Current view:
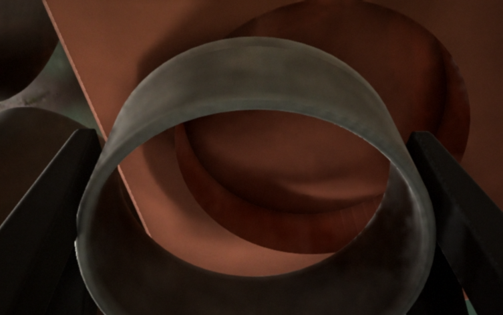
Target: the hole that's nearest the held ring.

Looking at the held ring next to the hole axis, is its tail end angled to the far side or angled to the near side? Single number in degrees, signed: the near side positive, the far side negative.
+1
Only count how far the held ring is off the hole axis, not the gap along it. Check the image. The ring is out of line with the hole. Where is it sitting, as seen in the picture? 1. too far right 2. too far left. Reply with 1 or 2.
2
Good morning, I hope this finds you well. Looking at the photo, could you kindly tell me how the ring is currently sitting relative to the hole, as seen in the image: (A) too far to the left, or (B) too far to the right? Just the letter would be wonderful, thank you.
A
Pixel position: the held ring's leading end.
[253, 174]
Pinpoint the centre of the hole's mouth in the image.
[321, 144]
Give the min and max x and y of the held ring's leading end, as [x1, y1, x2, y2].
[108, 35, 398, 280]
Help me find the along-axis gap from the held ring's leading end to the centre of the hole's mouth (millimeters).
9
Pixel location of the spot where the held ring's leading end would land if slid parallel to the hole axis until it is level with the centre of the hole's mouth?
[252, 151]
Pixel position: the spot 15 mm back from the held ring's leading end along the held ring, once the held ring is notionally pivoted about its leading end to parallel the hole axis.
[254, 222]
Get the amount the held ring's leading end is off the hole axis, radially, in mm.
15
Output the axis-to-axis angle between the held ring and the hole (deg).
1
